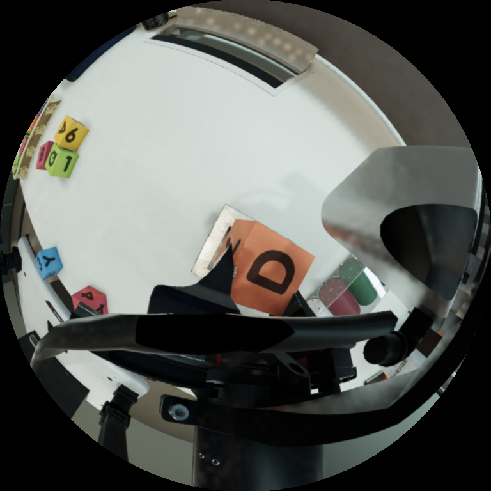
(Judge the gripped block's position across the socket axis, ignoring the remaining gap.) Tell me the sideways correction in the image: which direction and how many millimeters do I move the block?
Left, 6.8 mm
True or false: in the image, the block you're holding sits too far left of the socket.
False
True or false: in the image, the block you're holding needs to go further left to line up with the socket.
True
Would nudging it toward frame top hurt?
Yes
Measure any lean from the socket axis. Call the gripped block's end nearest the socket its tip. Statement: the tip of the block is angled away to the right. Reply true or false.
false
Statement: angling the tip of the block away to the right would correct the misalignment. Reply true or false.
true
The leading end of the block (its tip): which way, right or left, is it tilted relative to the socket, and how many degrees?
Left, 15°
